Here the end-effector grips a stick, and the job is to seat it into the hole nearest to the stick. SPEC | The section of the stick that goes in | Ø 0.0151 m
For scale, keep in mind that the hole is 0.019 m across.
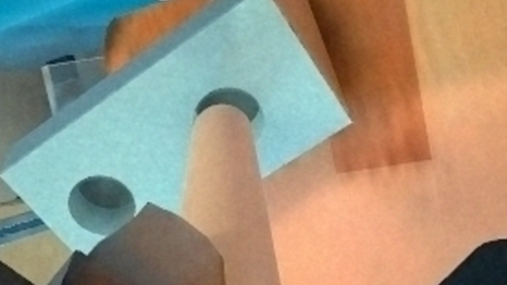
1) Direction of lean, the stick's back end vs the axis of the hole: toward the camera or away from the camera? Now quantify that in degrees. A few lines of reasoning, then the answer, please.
If it were straight, the stick would be seen about 23° from end-on
It's seen about 14° from end-on
Its back end leans 23 - 14 = 9° toward the camera, so its leading end points away from the camera
So: 9 degrees toward
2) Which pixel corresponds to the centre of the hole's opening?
[228, 121]
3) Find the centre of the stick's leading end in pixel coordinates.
[222, 133]
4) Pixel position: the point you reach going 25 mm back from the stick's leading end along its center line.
[223, 161]
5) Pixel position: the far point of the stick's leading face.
[224, 162]
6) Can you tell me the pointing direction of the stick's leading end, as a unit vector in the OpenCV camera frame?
[0.00, -0.37, 0.93]
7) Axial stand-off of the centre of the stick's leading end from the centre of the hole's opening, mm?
12.0 mm
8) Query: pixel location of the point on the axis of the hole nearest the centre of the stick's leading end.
[229, 140]
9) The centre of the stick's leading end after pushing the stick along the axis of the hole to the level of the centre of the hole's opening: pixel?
[221, 115]
